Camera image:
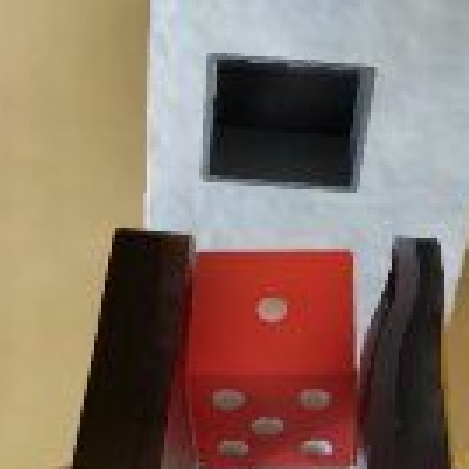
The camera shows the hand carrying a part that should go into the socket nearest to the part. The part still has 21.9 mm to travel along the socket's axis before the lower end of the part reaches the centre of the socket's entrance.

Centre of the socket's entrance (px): [285, 125]
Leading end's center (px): [277, 298]
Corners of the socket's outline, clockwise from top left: [214, 58], [368, 71], [351, 187], [207, 175]
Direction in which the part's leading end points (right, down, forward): [0.01, -0.72, 0.69]
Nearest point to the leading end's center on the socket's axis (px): [278, 275]
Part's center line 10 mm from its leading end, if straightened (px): [273, 380]
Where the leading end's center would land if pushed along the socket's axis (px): [284, 148]
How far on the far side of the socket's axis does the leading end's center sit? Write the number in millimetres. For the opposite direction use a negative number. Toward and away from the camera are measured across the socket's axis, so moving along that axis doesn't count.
3.1
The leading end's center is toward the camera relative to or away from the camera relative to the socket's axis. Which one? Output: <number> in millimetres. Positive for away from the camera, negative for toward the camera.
3.1
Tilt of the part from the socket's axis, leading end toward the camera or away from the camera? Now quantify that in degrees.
Toward, 4°
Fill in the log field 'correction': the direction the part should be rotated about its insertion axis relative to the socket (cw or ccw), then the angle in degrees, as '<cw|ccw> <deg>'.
cw 6
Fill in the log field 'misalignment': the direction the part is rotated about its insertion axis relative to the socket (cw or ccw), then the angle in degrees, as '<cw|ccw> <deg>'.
ccw 6
